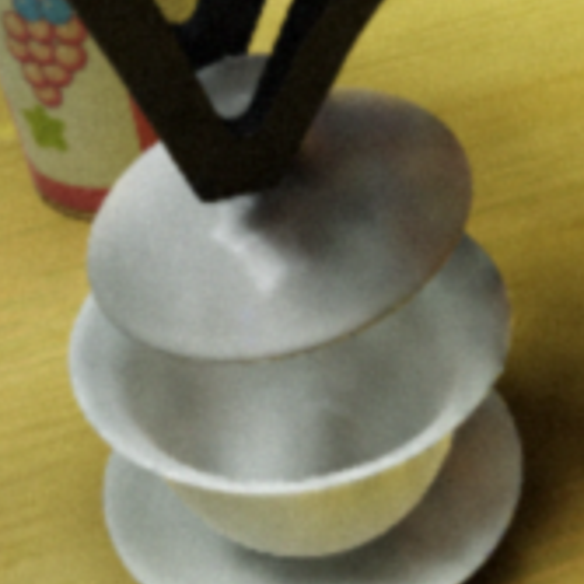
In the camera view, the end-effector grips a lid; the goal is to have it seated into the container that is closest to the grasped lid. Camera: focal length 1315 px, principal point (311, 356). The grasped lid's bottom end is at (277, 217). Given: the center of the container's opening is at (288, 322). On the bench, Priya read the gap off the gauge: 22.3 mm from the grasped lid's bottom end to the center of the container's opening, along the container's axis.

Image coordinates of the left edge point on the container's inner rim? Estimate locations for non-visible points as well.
(81, 355)
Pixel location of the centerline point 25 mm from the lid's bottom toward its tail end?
(241, 112)
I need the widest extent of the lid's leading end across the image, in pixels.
396 px
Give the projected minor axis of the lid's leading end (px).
255 px
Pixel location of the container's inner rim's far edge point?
(268, 199)
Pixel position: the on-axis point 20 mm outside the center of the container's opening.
(275, 243)
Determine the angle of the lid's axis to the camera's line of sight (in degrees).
51°
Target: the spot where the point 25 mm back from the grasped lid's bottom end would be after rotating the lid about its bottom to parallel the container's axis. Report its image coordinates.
(259, 105)
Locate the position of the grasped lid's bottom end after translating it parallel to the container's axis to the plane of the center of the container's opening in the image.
(291, 306)
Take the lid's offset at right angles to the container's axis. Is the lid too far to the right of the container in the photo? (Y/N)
Y
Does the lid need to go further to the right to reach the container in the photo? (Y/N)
N
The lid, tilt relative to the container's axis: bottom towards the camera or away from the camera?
away
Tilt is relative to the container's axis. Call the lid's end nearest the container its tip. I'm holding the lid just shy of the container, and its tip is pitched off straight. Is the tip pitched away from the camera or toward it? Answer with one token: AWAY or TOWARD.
AWAY
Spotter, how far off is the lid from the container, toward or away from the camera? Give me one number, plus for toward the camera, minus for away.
-4.7 mm
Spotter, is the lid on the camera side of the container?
No
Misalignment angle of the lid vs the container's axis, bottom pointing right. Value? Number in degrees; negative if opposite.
8
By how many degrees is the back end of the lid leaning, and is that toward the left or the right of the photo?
8°, toward the left.
